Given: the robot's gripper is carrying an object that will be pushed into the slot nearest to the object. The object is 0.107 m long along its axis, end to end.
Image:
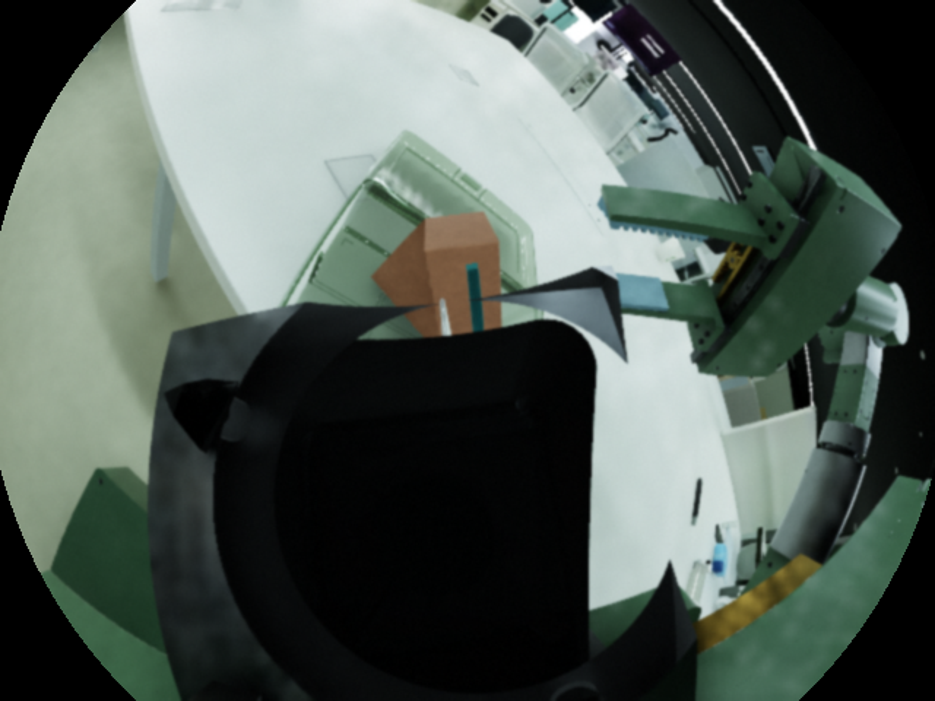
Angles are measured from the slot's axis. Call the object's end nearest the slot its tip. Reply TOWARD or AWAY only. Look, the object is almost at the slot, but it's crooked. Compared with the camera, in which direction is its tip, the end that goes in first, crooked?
TOWARD

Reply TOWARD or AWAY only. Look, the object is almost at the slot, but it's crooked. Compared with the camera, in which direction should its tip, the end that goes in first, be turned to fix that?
AWAY

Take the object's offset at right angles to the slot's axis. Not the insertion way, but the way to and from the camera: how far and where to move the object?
6.8 mm farther from the camera

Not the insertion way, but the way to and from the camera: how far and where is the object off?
6.8 mm too close to the camera
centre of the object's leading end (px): (448, 330)
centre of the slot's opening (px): (477, 318)
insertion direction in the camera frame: [-0.10, -0.65, 0.75]
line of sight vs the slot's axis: 36°
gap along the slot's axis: 14.3 mm
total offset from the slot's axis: 15.5 mm
